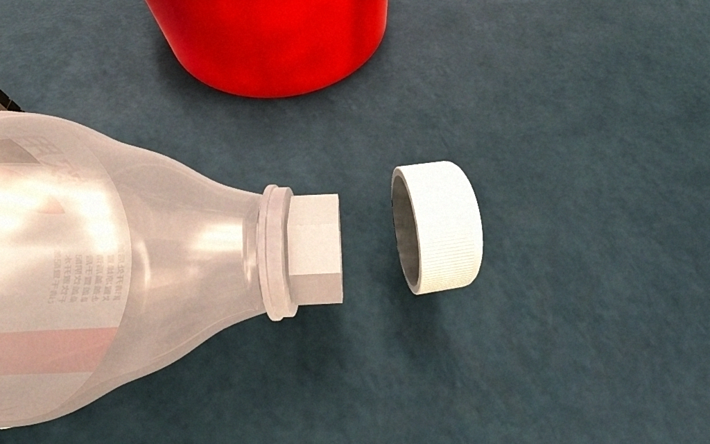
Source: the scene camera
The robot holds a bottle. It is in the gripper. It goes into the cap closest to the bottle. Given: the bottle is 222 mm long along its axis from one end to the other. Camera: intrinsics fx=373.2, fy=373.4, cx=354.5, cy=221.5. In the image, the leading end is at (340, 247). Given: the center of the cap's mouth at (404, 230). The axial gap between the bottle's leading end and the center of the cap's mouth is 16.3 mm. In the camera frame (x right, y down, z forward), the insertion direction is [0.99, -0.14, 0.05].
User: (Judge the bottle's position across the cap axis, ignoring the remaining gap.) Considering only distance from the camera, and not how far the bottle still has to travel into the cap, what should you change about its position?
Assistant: Move it farther from the camera

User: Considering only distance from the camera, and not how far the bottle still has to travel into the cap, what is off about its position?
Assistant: It is too close to the camera

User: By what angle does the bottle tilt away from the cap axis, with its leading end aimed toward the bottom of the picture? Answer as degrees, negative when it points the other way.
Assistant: 5.7

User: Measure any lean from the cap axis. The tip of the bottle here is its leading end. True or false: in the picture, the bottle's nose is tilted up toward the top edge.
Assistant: False

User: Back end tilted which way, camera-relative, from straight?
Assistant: Away from the camera.

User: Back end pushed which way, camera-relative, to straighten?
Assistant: Toward the camera.

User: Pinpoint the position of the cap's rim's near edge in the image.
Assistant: (416, 228)

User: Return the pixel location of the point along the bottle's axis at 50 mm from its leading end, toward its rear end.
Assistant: (130, 258)

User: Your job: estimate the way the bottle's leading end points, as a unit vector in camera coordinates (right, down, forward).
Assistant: [1.00, -0.05, 0.02]

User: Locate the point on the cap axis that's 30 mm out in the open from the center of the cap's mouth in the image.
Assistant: (284, 248)

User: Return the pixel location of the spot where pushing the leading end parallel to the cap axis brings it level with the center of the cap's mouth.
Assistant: (407, 237)

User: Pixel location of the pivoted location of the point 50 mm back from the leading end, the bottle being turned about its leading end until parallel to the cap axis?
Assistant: (128, 279)
